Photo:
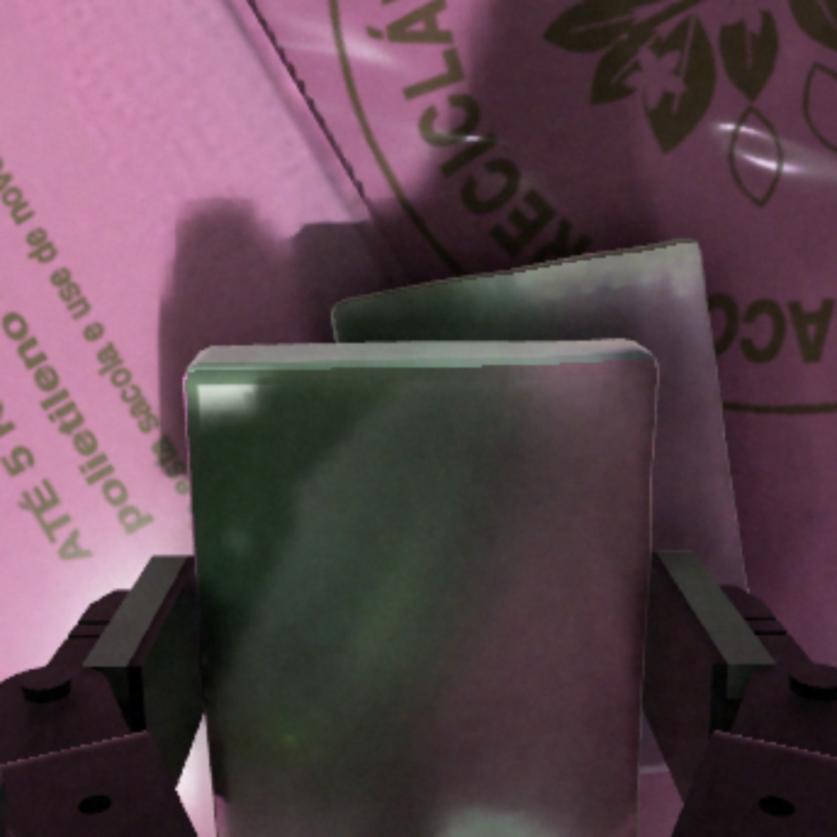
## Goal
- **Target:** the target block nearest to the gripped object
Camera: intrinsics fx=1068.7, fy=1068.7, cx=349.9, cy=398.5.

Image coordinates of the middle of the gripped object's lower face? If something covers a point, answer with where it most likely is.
(419, 582)

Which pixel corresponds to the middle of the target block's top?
(553, 532)

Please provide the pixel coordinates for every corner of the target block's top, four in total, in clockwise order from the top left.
(327, 300), (702, 236), (775, 761), (413, 810)

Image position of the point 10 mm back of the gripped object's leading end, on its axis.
(420, 613)

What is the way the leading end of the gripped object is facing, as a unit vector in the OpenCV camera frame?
[0.05, -0.25, 0.97]

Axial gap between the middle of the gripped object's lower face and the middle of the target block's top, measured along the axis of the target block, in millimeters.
Unclear when looking along the axis: about 5 to 23 mm. A look from the side would help.

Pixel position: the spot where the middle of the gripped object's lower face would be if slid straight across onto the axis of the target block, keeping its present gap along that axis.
(561, 544)

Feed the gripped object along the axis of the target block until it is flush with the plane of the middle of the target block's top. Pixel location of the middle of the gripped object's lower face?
(419, 568)

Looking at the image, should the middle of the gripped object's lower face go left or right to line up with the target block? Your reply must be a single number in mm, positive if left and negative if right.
-20.2

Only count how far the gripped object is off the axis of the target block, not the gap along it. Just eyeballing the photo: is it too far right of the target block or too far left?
It's too far left.

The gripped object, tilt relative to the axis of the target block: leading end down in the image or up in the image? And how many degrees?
Up, 9 degrees

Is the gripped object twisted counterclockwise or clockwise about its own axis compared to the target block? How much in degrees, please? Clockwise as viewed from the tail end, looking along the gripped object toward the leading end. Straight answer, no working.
Clockwise, 8 degrees

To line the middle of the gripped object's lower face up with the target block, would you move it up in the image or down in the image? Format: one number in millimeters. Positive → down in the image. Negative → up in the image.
-5.8

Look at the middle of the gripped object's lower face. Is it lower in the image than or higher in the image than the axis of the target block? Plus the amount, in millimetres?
Lower, 5.8 mm
